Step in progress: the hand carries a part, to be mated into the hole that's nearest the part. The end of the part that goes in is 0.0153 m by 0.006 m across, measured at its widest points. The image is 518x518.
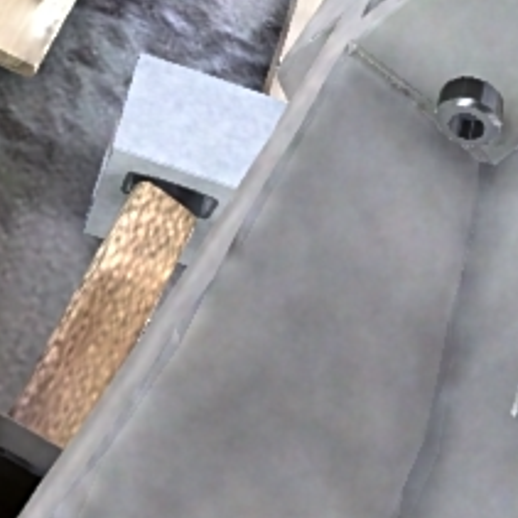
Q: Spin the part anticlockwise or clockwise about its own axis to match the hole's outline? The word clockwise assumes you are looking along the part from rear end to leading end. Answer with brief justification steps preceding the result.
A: Across its leading end, its midline runs from [139, 181] to [193, 221]
Matched to the hole, that would run from [135, 185] to [197, 218]
So it's rolled about 19° clockwise
Final answer: anticlockwise
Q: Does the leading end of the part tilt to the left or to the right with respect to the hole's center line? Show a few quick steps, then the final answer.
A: Leading end at [166, 201]
50 mm back along its center line: [57, 409]
If it were straight, that would be at [109, 422]
The difference has a component of 54.8 px to the left
At about 5.23 px/mm, that's 54.8 / 5.23 = 10.5 mm
Its rear end leans asin(10.5 / 50) = 12° that way, so its leading end points to the right
Final answer: right
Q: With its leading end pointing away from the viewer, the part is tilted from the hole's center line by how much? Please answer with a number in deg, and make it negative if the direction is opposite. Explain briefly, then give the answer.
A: If it were straight, the part would be seen about 58° from end-on
It's seen about 65° from end-on
Its rear end leans 65 - 58 = 7° away from the viewer, so its leading end points toward the viewer
Final answer: -7
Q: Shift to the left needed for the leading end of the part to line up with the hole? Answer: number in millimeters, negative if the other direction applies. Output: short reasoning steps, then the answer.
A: Leading end at [166, 201], hole at [169, 195]
Gap along the axis ≈ 2.0 mm
Pushed straight in, it lands at [168, 194]
Its miss has a component of 1.2 px to the left
Scale that way ≈ 4.63 px/mm
Offset = 1.2 / 4.63 = 0.3 mm
Final answer: -0.3
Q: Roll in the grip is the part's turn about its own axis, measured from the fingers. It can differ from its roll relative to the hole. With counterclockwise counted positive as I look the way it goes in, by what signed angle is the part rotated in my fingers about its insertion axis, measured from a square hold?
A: -7°
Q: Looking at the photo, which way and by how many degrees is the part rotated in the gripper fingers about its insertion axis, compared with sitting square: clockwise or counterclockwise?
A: clockwise, 7°
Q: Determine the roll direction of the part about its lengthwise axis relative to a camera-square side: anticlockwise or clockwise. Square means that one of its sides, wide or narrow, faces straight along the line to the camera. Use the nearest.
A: clockwise
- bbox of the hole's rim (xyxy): [126, 175, 212, 215]
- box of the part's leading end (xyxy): [135, 180, 197, 222]
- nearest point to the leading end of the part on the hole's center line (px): [167, 202]
